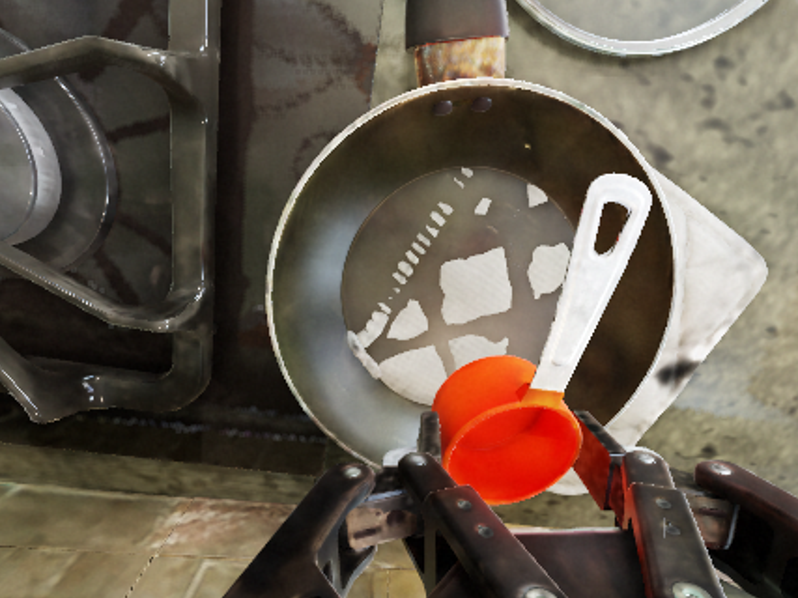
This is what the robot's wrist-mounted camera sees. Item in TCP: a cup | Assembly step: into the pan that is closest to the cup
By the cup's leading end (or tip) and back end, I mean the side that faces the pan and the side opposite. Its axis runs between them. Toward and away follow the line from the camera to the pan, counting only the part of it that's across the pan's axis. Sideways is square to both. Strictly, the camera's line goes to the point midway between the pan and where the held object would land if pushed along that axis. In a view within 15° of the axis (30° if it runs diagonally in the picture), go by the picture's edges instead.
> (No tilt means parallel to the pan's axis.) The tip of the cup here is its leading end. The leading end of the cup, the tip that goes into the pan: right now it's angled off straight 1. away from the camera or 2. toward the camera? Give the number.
2

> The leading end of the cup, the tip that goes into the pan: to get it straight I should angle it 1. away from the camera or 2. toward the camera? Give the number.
1

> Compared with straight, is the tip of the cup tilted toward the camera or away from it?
The tip is tilted 12° toward the camera.

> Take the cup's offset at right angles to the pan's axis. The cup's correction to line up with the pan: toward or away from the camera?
Toward

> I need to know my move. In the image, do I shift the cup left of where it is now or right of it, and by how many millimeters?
Right of it, 14.0 mm

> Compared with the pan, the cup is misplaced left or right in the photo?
Left

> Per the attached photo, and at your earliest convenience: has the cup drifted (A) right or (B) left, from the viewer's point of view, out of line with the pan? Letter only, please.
B
